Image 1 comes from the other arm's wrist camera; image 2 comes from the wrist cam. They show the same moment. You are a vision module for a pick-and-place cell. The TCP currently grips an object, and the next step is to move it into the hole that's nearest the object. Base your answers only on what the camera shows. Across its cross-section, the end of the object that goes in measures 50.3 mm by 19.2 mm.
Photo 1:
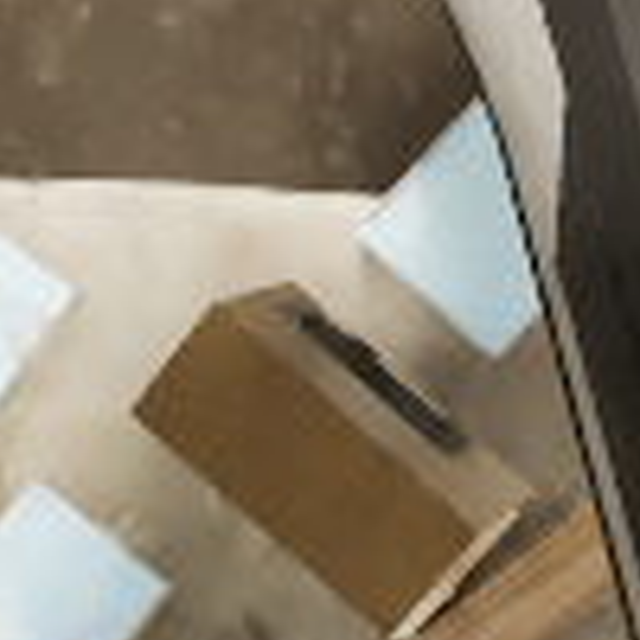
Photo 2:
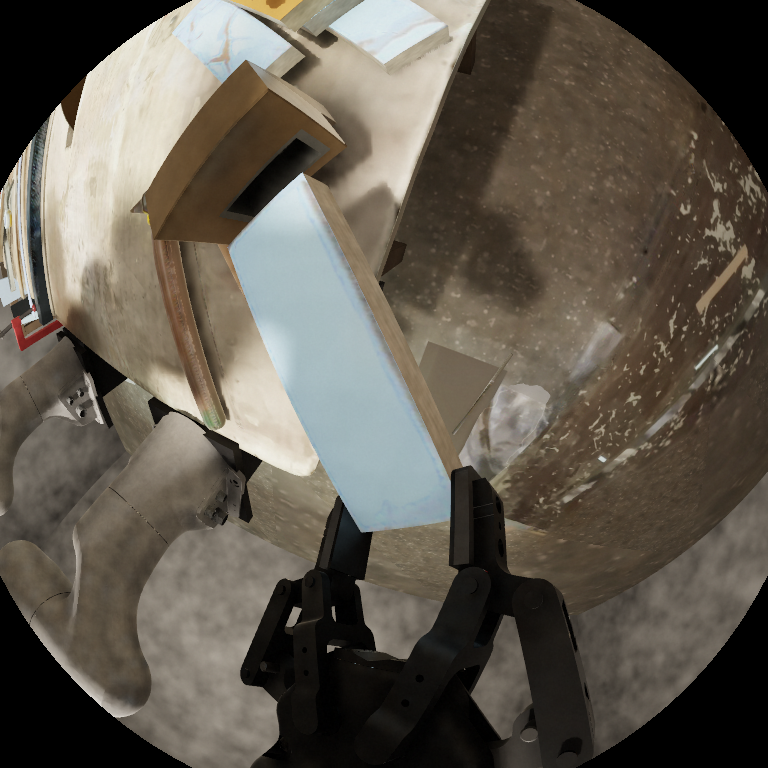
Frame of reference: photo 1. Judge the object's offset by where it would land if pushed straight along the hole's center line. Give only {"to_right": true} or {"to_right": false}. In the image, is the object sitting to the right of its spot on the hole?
{"to_right": false}
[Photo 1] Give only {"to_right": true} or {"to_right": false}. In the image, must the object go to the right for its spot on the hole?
{"to_right": true}
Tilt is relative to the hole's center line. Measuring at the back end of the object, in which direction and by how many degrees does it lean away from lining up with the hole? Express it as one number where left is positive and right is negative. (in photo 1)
-3°
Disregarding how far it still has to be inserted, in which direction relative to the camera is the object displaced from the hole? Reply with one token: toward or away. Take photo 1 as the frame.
toward
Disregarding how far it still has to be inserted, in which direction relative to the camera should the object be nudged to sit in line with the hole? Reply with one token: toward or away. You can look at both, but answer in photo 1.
away
